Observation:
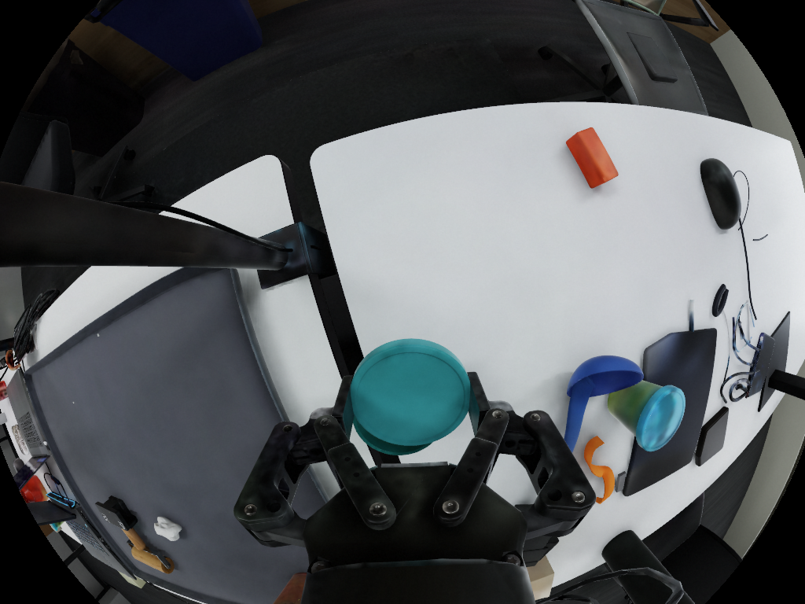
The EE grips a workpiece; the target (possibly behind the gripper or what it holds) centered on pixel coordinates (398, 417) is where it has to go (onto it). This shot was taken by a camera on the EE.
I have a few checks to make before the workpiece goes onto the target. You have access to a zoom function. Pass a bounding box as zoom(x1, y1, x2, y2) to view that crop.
zoom(250, 240, 550, 540)
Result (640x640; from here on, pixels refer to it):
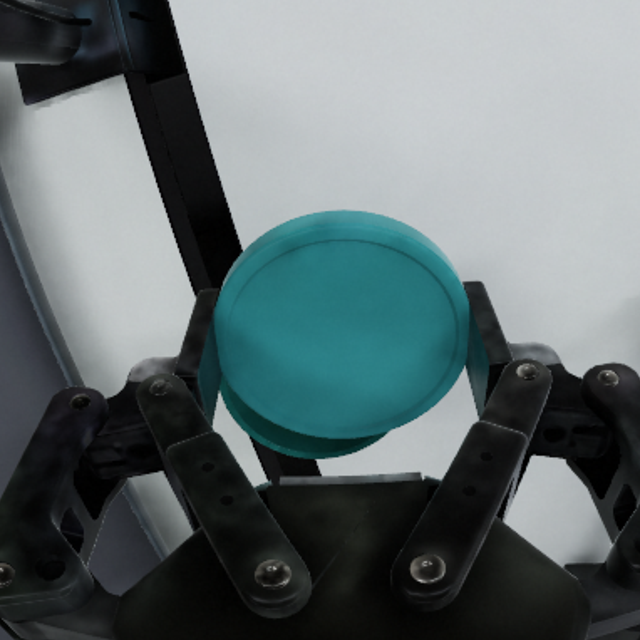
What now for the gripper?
Swing the workpiece's tail end 10° to the near side, pivoting on its leading end. Shift the workpiece 8.1 mm left and 28.0 mm to the far side. Then push it straight on.
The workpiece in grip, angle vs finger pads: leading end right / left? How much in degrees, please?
0°
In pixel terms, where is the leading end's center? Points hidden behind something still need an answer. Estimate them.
(342, 325)
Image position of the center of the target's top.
(316, 379)
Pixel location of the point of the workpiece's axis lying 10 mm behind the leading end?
(342, 344)
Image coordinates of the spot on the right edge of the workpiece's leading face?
(466, 322)
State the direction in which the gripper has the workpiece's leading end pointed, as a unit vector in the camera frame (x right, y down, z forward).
[0.01, -0.25, 0.97]
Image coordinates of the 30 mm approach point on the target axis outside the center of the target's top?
(314, 425)
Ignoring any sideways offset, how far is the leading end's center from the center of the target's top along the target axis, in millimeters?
20.5 mm
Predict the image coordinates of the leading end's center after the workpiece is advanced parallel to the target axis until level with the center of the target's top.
(340, 301)
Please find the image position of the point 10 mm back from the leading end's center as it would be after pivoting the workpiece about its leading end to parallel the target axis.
(343, 339)
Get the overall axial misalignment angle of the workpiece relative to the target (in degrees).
10°
